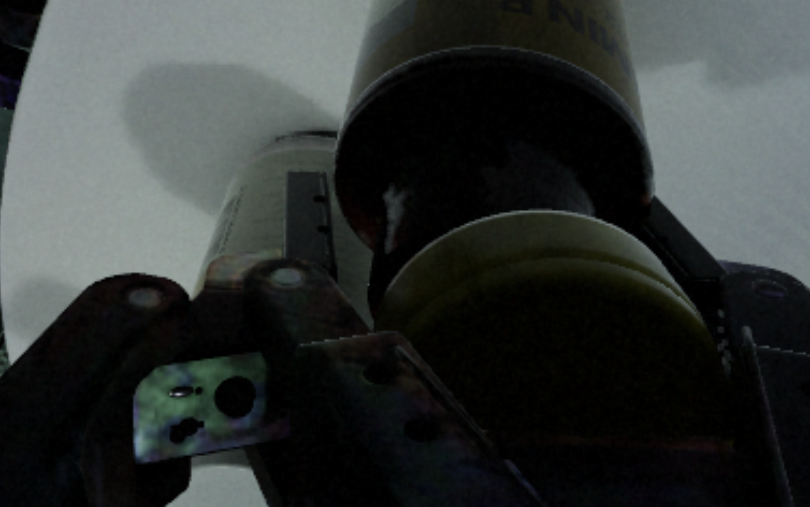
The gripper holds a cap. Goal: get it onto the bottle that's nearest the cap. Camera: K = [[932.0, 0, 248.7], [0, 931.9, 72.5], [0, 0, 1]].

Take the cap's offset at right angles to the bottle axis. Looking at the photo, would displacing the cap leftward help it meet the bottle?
Yes

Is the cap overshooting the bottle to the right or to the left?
right

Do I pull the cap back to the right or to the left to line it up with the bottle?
left

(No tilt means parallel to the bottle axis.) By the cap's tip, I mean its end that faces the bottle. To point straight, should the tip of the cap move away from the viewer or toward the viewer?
toward

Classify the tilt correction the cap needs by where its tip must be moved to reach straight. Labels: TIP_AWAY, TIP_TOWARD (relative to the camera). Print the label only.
TIP_TOWARD

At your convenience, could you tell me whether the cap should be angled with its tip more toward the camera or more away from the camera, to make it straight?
Toward

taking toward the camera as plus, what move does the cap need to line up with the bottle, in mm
-4.1 mm

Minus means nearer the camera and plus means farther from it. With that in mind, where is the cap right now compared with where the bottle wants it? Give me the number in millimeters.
-4.1 mm

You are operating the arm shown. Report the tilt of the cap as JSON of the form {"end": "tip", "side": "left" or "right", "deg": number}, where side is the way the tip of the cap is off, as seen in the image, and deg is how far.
{"end": "tip", "side": "left", "deg": 12}

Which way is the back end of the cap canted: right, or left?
It's canted right.

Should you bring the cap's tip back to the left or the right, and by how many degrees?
The right, 12°
